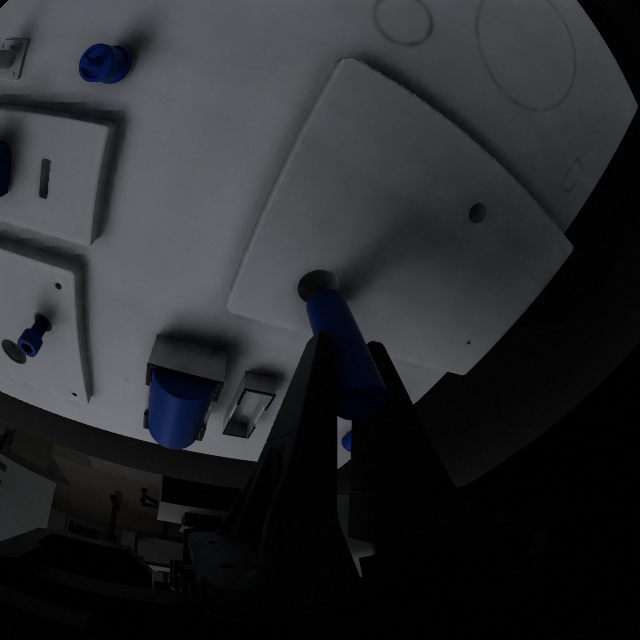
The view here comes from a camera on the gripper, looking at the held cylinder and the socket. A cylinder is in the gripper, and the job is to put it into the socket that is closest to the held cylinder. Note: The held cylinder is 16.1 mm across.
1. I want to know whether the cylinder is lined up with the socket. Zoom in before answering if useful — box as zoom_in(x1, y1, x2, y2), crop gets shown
zoom_in(220, 230, 430, 440)
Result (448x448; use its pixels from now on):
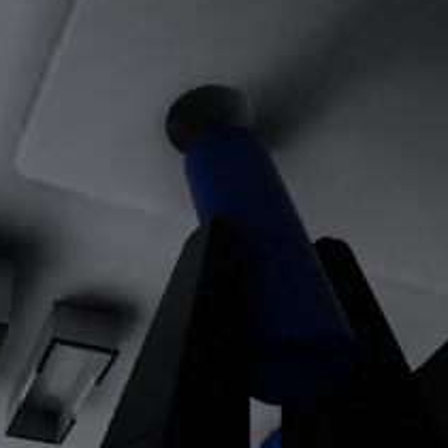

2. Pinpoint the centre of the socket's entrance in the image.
(210, 123)

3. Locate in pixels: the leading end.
(225, 160)

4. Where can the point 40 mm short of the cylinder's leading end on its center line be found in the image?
(285, 321)

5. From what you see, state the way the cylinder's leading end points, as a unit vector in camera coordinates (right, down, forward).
[-0.20, -0.61, 0.77]

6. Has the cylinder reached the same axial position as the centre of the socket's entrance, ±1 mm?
no

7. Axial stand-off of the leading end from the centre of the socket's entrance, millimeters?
4.8 mm

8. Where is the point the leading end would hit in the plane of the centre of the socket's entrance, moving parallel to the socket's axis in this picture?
(222, 145)

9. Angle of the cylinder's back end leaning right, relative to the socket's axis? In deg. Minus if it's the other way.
4

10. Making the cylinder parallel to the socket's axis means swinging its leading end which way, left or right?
right

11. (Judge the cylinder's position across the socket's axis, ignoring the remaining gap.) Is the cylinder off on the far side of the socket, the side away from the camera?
Yes

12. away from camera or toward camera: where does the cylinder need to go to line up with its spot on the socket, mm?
toward camera, 5.7 mm

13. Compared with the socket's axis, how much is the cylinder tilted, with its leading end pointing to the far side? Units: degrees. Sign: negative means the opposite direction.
1
